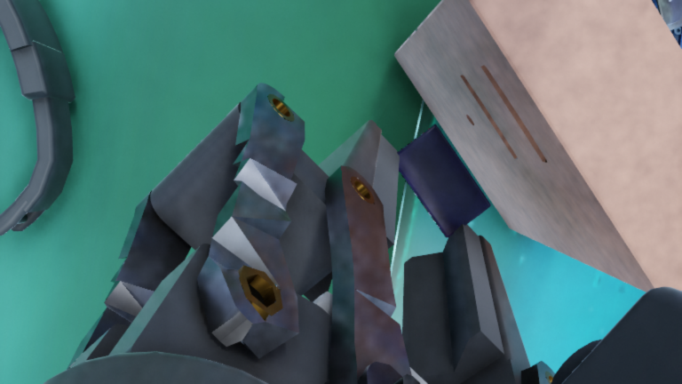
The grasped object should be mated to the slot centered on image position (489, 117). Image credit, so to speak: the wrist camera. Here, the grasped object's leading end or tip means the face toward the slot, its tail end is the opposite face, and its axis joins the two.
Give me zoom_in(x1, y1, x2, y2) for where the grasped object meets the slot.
zoom_in(380, 20, 590, 230)
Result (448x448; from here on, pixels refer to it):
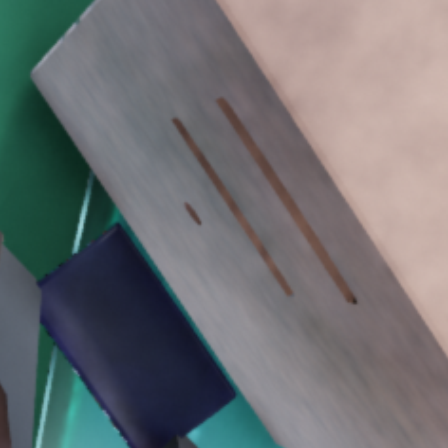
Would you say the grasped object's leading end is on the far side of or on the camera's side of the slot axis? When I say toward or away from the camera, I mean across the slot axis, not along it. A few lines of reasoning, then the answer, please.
Leading end at [178, 309], slot at [234, 208]
Gap along the axis ≈ 15.2 mm
Pushed straight in, it lands at [277, 242]
Its miss has a component of 15.6 px towards the camera
Scale that way ≈ 1.93 px/mm
Offset = 15.6 / 1.93 = 8.1 mm
=> camera's side
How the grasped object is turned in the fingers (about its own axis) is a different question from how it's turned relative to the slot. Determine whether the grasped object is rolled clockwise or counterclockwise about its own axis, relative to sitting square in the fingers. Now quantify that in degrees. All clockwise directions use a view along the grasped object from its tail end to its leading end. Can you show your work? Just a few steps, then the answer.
Across its leading end, its midline runs from [118, 222] to [237, 394]
Square in the fingers, that would run from [119, 222] to [236, 394]
So it's rolled about 2° counterclockwise
=> counterclockwise, 2 degrees
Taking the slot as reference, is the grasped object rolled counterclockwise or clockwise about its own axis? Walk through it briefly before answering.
Across its leading end, its midline runs from [118, 222] to [237, 394]
Matched to the slot, that would run from [116, 222] to [240, 396]
So it's rolled about 5° clockwise
=> clockwise
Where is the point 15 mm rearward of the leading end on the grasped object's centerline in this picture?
[83, 379]
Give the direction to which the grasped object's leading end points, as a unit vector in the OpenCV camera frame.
[0.81, -0.59, -0.01]
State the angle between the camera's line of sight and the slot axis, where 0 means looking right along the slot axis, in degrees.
76 degrees
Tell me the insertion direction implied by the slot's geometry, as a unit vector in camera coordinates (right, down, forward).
[0.82, -0.57, -0.02]
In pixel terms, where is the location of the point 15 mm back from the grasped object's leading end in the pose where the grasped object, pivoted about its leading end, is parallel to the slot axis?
[81, 376]
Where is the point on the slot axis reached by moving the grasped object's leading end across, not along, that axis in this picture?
[140, 272]
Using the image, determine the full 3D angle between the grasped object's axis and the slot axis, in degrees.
2 degrees
